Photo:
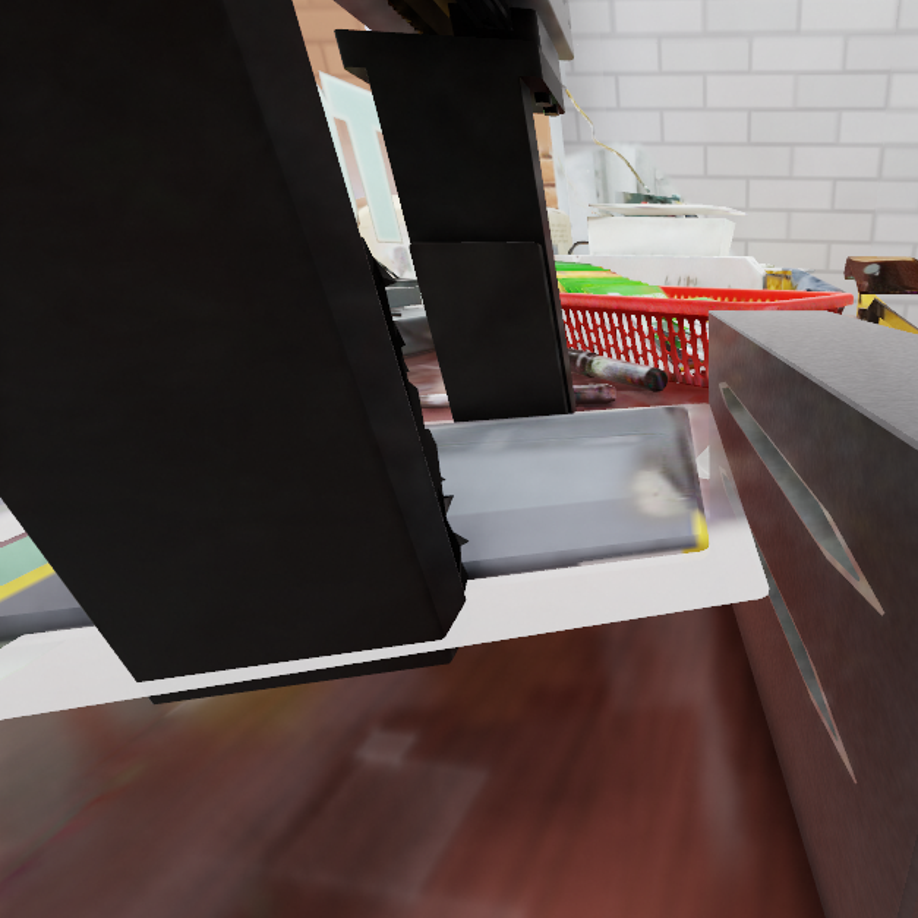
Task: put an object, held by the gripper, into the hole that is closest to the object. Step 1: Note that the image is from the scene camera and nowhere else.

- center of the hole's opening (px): (761, 444)
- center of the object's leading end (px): (730, 459)
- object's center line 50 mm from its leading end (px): (466, 489)
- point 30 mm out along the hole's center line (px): (602, 455)
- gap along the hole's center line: 0.54 cm
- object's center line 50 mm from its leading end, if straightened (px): (457, 479)
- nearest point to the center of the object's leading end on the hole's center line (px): (734, 446)
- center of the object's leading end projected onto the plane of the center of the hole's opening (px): (756, 457)
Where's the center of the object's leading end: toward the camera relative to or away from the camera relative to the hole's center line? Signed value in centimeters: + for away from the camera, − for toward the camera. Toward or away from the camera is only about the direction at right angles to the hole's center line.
0.53
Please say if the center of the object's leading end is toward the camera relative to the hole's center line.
no
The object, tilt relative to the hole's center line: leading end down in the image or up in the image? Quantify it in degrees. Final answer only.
up, 2°
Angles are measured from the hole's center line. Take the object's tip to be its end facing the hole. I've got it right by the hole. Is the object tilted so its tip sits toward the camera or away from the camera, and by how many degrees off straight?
Tip toward the camera, 4°
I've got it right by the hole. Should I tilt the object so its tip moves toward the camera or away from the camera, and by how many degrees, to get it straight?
Tip away from the camera, 4°
